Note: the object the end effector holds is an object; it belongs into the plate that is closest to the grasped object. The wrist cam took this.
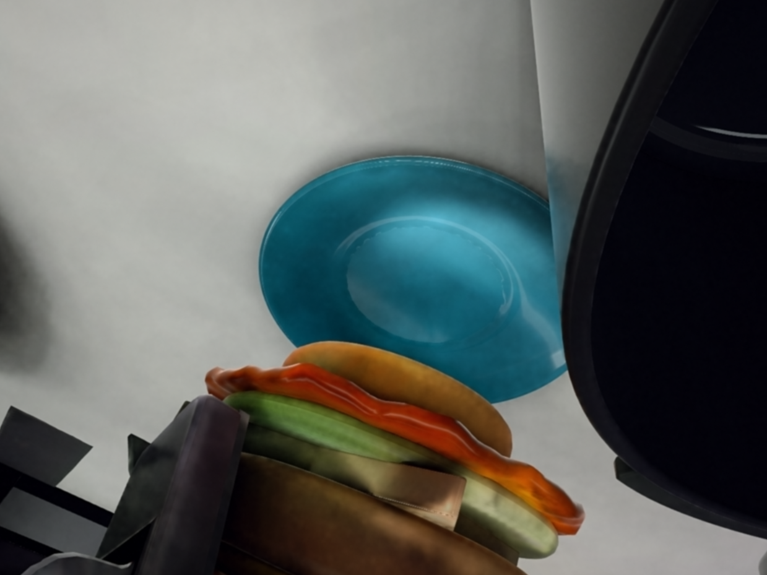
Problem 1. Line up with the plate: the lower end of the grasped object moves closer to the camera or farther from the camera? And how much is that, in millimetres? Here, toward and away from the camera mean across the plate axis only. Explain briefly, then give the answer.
Leading end at (398, 395), plate at (419, 310)
Gap along the axis ≈ 39.4 mm
Pushed straight in, it lands at (423, 278)
Its miss has a component of 32.8 px closer to the camera
Scale that way ≈ 2.47 px/mm
Offset = 32.8 / 2.47 = 13.3 mm
So: 13.3 mm farther

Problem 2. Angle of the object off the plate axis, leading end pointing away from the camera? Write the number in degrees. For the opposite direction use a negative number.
-15

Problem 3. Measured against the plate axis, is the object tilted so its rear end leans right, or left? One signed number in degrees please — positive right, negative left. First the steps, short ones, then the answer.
Leading end at (398, 395)
30 mm back along its center line: (349, 533)
If it were straight, that would be at (369, 530)
The difference has a component of 19.2 px left
At about 5.27 px/mm, that's 19.2 / 5.27 = 3.6 mm
Its rear end leans asin(3.6 / 30) = 7° that way, so its leading end points right
So: -7

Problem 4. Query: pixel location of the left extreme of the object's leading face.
(295, 358)

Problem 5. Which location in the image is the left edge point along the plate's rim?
(268, 278)

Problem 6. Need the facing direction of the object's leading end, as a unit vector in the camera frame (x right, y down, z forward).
[0.35, -0.81, 0.48]
